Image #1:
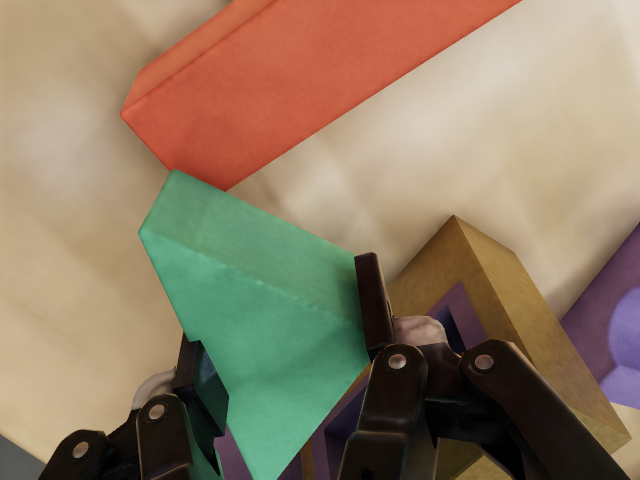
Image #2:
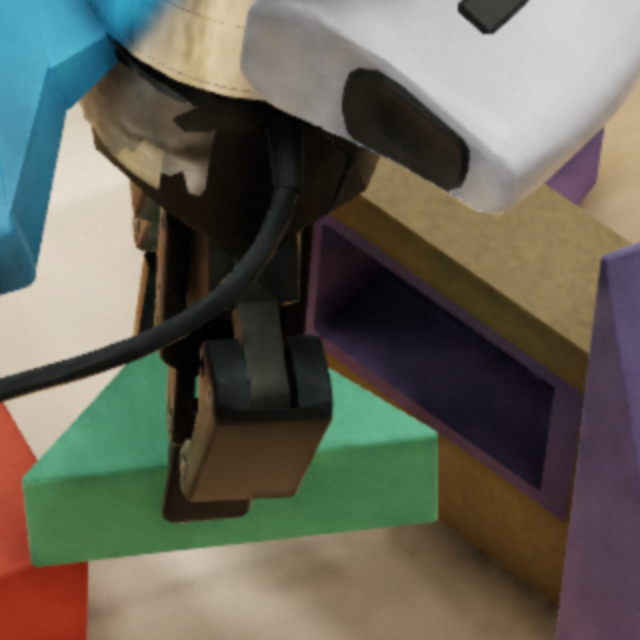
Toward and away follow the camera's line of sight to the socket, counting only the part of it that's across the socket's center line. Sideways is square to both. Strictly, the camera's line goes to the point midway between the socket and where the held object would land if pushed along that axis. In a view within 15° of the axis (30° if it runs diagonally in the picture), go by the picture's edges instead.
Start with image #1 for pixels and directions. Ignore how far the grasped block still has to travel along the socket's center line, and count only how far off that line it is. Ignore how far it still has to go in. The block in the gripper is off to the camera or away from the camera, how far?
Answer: To the camera, 9.4 mm.

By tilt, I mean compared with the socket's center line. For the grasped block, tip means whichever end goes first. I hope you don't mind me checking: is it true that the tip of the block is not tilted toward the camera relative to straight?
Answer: No

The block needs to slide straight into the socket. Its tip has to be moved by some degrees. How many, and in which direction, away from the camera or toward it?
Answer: 10 degrees, away from the camera.

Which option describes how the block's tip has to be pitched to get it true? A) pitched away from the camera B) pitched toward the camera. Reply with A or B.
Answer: A
